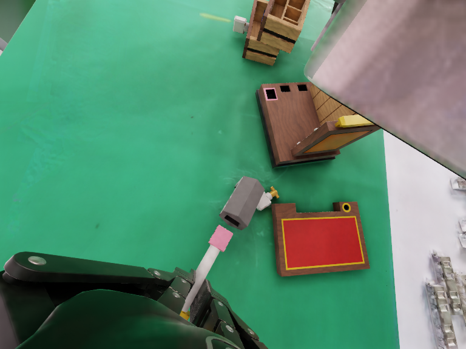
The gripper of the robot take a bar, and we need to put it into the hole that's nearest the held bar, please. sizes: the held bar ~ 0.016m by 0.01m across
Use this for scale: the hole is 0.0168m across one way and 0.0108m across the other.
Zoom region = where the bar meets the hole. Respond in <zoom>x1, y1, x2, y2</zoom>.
<zoom>180, 190, 280, 290</zoom>
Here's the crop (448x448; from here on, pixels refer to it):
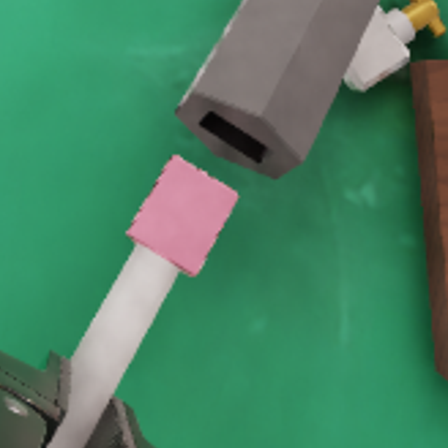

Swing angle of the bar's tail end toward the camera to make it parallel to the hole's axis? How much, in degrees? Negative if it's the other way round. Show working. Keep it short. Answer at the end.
If it were straight, the bar would be seen about 71° from end-on
It's seen about 81° from end-on
Its tail end leans 81 - 71 = 10° away from the camera, so its leading end points toward the camera
So: 10

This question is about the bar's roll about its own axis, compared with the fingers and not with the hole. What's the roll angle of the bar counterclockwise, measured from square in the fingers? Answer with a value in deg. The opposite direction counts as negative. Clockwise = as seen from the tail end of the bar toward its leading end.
4

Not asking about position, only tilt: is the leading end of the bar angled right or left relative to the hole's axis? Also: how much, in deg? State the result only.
0 degrees

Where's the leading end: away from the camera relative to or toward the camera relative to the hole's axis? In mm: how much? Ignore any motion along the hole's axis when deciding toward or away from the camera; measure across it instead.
0.6 mm toward

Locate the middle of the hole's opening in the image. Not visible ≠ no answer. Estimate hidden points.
(235, 138)

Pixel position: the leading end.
(203, 175)

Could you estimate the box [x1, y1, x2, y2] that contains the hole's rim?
[197, 110, 276, 164]

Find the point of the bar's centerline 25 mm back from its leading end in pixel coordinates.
(140, 289)

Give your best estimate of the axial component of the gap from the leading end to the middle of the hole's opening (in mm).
11.1

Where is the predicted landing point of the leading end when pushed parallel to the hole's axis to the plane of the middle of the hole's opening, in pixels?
(227, 132)

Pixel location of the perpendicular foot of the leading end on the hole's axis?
(211, 181)

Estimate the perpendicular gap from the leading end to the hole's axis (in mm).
2.2
